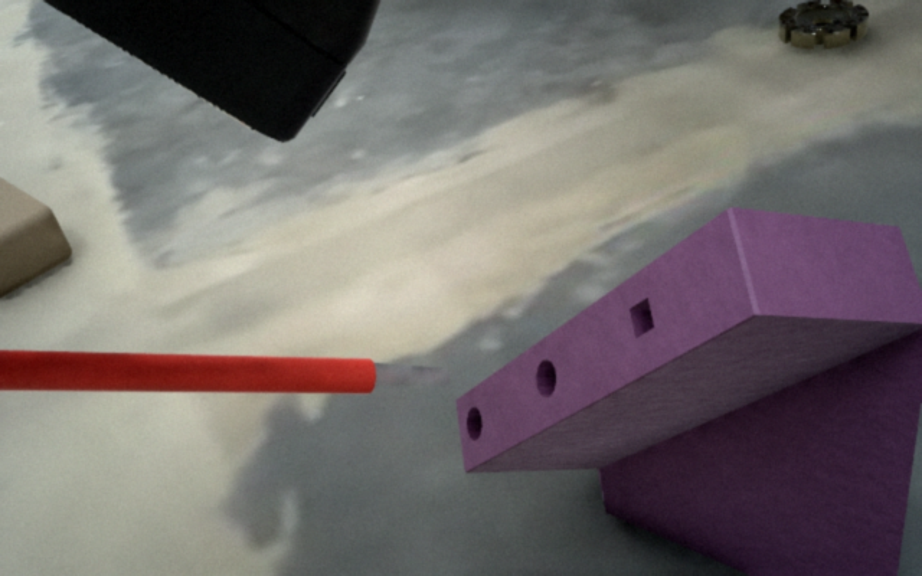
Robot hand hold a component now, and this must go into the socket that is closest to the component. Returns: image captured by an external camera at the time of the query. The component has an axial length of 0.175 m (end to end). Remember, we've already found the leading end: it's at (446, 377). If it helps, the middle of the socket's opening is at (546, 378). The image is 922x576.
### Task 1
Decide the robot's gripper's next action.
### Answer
Shift the component 1.7 mm farther from the camera. Then push it straight in.
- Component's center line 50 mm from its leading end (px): (149, 372)
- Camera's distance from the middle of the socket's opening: 18.0 cm
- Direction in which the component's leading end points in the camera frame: [0.91, 0.05, 0.42]
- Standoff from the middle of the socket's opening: 21.5 mm
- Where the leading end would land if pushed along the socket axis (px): (550, 378)
